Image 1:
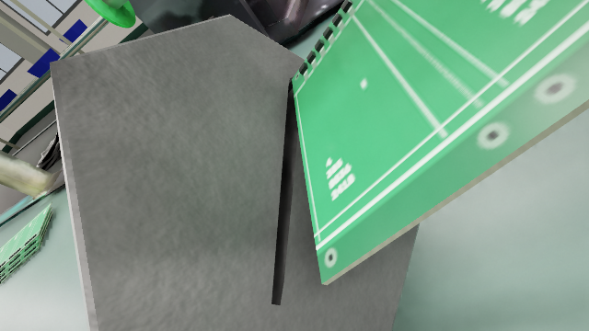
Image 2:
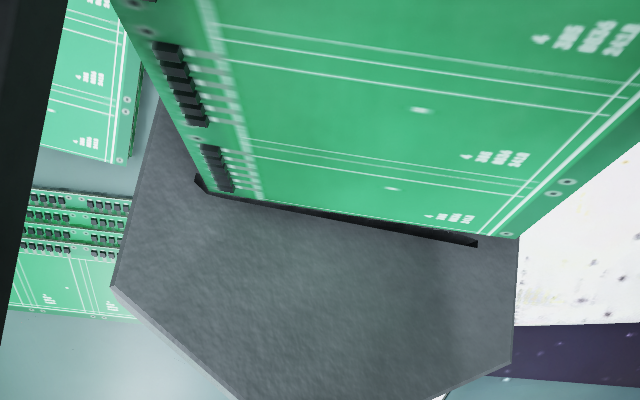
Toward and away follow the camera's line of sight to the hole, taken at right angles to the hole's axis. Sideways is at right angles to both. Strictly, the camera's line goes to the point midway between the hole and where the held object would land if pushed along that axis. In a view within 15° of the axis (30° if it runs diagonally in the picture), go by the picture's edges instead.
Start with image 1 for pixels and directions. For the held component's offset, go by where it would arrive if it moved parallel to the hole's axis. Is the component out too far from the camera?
No

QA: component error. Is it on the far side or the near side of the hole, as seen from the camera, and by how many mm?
Near side, 3 mm

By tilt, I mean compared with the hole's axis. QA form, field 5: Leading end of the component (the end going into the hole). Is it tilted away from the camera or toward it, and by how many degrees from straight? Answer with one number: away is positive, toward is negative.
-13°

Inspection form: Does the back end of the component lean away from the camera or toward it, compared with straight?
The back end leans 13° away from the camera.

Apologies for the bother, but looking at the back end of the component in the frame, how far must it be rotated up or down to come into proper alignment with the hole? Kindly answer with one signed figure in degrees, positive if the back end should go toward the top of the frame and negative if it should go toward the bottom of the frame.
-8°

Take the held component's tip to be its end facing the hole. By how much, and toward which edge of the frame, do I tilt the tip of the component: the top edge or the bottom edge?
8° toward the top edge
